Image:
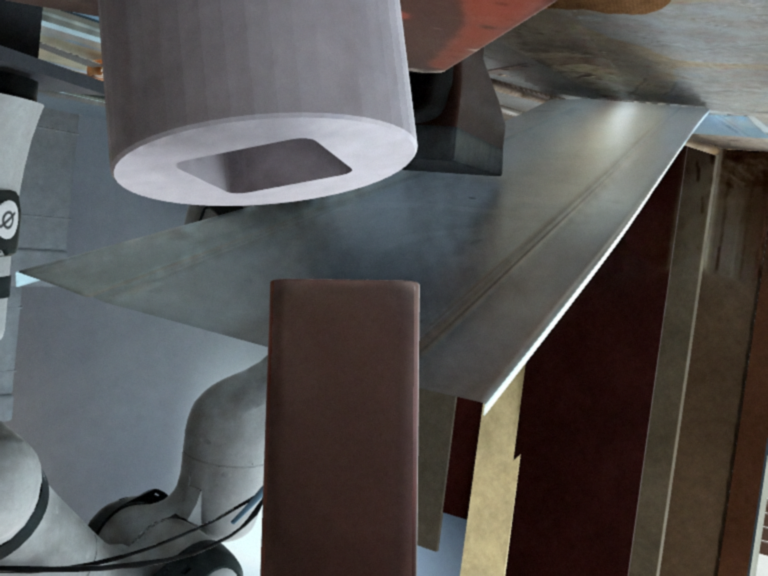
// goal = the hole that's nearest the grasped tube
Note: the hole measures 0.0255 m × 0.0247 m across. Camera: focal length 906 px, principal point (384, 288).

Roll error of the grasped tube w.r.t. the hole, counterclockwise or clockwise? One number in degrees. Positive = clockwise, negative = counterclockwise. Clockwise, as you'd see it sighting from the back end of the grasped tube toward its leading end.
15
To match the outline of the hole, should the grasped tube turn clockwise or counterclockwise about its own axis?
counterclockwise
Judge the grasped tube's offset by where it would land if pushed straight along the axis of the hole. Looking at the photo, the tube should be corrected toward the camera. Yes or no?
No
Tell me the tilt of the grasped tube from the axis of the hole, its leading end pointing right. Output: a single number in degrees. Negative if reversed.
7
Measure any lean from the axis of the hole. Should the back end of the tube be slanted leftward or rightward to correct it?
It should be slanted rightward.
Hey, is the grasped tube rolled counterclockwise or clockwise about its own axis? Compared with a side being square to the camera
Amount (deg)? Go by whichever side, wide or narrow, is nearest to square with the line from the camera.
counterclockwise, 3°
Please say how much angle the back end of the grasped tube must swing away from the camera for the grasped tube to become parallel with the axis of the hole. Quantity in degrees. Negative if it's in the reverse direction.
0
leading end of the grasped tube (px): (347, 290)
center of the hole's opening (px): (267, 168)
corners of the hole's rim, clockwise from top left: (168, 163), (309, 135), (356, 172), (233, 195)
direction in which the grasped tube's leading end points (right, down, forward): [0.01, -0.99, 0.15]
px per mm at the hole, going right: 5.8
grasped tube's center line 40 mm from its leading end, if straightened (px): (373, 530)
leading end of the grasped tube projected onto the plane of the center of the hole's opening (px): (333, 160)
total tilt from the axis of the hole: 7°
